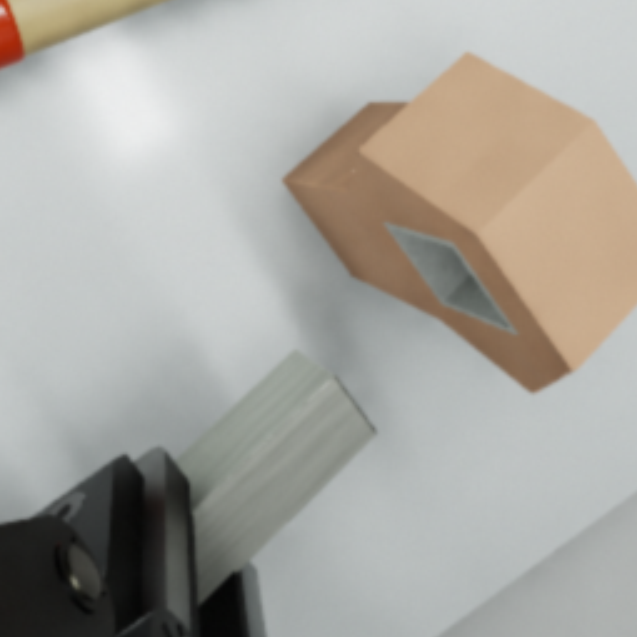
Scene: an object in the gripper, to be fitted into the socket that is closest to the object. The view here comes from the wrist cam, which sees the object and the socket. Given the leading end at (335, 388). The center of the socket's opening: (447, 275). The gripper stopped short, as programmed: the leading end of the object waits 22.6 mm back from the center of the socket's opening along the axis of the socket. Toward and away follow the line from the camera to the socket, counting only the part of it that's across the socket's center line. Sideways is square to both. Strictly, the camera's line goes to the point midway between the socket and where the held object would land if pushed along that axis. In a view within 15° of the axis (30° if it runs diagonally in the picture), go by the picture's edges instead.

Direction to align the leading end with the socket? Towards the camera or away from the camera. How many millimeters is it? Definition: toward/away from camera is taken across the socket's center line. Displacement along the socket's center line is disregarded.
4.7 mm towards

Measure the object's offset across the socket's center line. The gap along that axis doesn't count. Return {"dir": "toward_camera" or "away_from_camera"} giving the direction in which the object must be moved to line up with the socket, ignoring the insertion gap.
{"dir": "toward_camera"}
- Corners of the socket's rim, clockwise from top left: (390, 228), (452, 247), (508, 327), (442, 300)
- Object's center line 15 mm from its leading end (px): (258, 462)
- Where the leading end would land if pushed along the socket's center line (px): (442, 283)
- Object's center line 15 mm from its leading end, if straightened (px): (258, 463)
